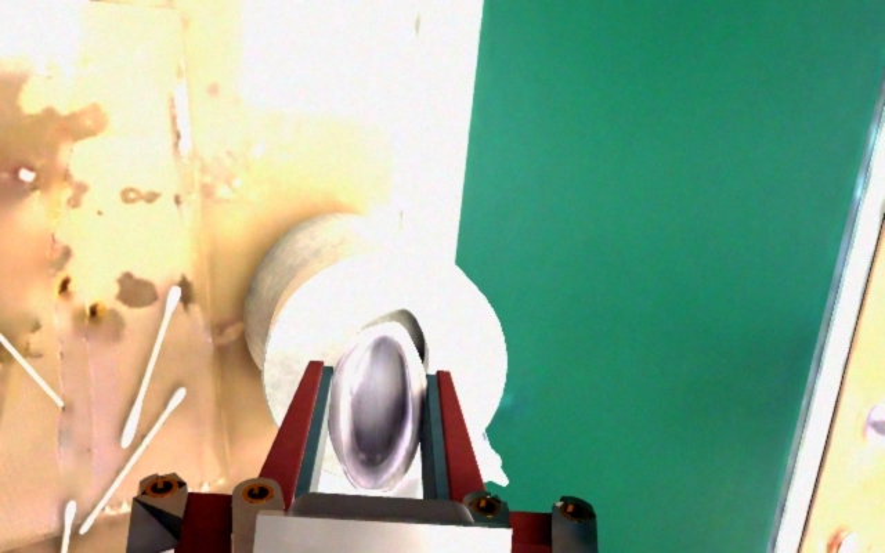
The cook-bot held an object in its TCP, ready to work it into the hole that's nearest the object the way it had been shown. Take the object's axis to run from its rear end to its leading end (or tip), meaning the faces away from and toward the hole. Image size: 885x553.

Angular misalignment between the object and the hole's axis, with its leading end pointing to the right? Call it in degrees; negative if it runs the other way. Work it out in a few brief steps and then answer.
Leading end at (377, 395)
10 mm back along its center line: (377, 405)
If it were straight, that would be at (380, 408)
The difference has a component of 2.2 px to the left
At about 3.41 px/mm, that's 2.2 / 3.41 = 0.6 mm
Its rear end leans asin(0.6 / 10) = 3° that way, so its leading end points to the right
So: 3
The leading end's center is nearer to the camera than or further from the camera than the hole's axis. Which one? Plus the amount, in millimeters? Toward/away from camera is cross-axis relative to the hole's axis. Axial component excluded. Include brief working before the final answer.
Leading end at (377, 395), hole at (388, 372)
Gap along the axis ≈ 34.5 mm
Pushed straight in, it lands at (370, 357)
Its miss has a component of 18.9 px nearer to the camera
Scale that way ≈ 2.6 px/mm
Offset = 18.9 / 2.6 = 7.3 mm
So: 7.3 mm nearer
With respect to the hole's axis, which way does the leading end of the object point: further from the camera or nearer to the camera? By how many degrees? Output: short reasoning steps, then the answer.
If it were straight, the object would be seen about 23° from end-on
It's seen about 16° from end-on
Its rear end leans 23 - 16 = 7° nearer to the camera, so its leading end points further from the camera
So: 7° further
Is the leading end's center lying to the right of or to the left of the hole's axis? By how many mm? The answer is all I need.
5.1 mm left
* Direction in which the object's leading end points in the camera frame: [-0.08, -0.11, 0.99]
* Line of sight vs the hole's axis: 22°
